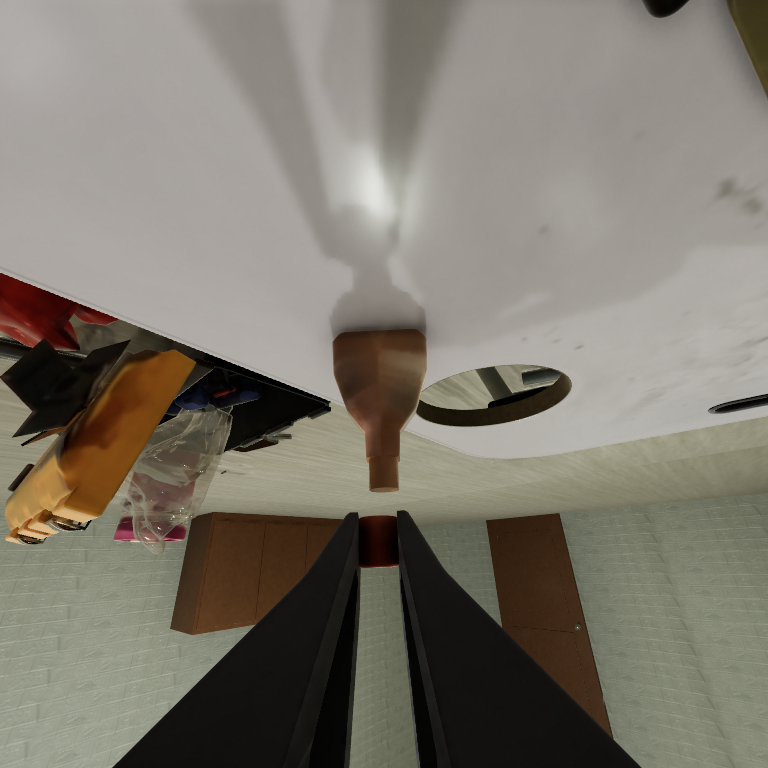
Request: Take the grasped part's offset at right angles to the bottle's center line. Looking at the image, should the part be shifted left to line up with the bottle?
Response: No
